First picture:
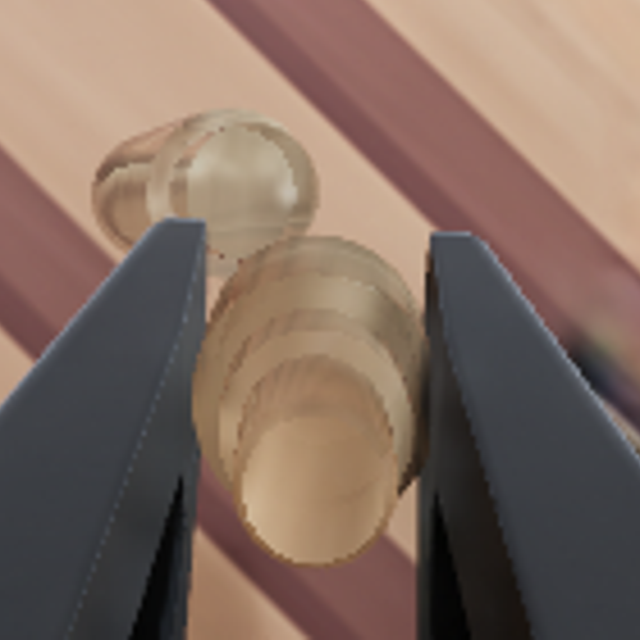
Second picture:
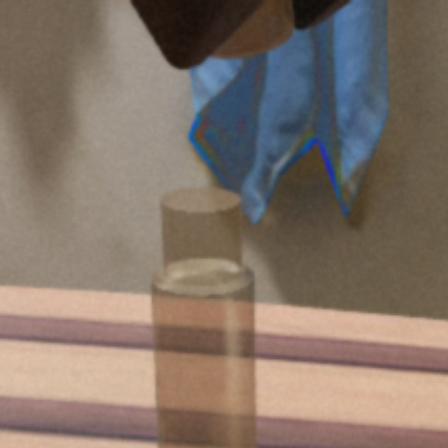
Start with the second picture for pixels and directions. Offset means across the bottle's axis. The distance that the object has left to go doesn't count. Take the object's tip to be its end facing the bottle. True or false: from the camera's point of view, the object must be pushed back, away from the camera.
True
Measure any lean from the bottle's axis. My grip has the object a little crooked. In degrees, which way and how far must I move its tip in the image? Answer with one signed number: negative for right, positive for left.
5.6°
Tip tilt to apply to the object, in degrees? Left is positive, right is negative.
+5.6°
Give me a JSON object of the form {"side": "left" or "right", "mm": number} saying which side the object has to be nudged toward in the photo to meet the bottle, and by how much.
{"side": "left", "mm": 5}
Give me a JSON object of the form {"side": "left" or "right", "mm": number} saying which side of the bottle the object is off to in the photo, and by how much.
{"side": "right", "mm": 5}
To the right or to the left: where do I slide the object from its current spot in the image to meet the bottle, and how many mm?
To the left, 5 mm
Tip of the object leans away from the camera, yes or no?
Yes
